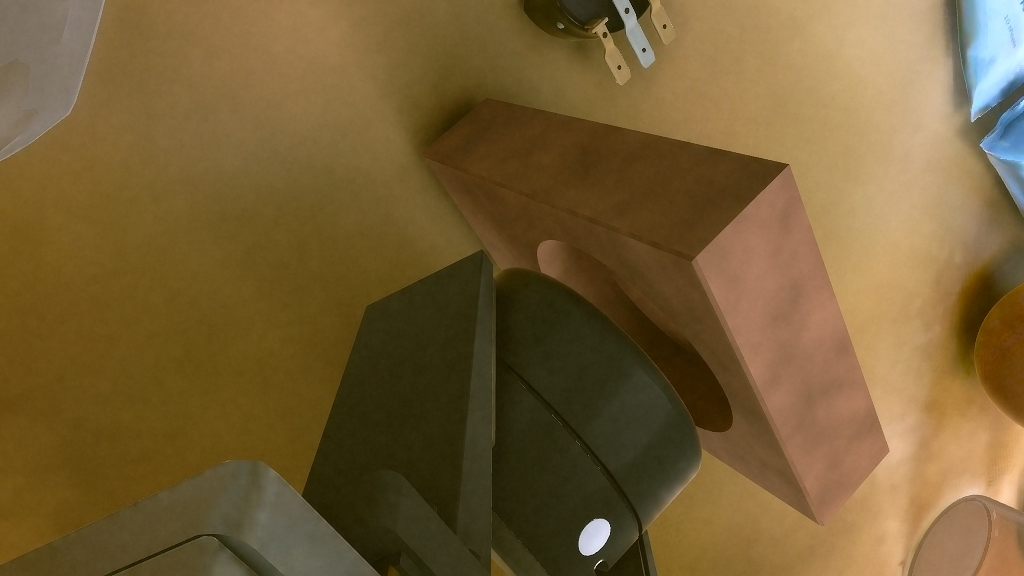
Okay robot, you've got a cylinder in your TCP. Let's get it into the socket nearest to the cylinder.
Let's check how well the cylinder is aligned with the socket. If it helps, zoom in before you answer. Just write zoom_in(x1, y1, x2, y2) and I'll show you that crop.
zoom_in(420, 140, 840, 560)
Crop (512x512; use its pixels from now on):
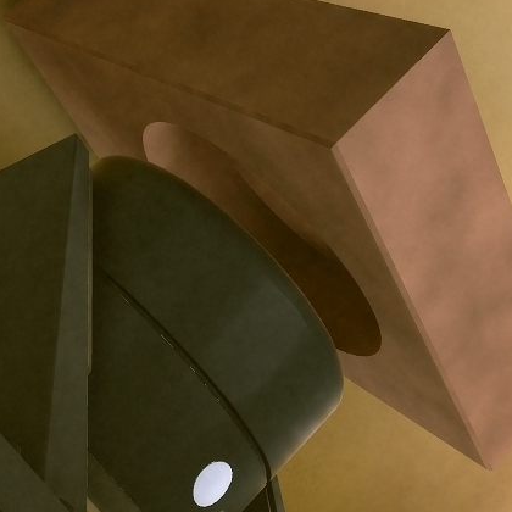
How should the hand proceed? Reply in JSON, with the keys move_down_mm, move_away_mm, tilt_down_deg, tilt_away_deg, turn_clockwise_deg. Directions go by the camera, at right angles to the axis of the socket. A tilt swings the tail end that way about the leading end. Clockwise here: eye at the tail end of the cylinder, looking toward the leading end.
{"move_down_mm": 0.2, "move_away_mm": 10.2, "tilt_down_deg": 0, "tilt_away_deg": 3, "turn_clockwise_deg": 0}
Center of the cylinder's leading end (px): (220, 273)
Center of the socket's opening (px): (254, 241)
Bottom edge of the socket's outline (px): (370, 355)
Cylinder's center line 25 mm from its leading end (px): (113, 379)
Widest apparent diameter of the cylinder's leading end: 330 px
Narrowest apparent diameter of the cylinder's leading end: 93 px
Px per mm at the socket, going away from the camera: 1.5
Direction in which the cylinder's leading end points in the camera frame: [0.71, -0.65, 0.26]
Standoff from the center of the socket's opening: 0.0108 m
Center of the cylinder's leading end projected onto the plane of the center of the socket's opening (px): (265, 228)
